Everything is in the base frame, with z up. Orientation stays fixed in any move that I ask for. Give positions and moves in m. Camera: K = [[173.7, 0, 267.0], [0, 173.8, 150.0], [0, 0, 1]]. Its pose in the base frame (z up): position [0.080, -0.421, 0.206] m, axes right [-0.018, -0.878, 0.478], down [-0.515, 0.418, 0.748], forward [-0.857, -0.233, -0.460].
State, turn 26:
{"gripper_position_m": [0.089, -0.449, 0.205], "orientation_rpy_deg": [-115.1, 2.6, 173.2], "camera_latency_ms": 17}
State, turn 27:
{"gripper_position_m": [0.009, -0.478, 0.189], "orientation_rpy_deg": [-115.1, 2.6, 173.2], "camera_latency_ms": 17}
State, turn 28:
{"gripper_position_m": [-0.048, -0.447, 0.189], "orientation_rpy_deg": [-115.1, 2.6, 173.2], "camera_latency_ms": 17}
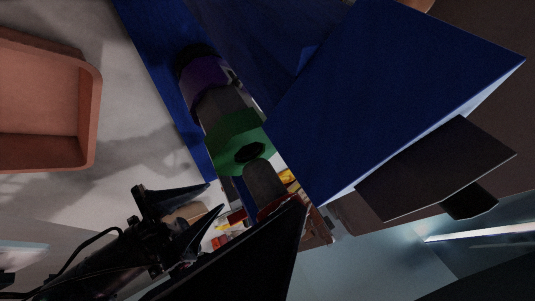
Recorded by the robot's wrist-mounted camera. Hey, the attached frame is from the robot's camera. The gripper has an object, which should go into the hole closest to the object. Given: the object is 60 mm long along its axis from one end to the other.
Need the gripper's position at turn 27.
[0.009, -0.478, 0.189]
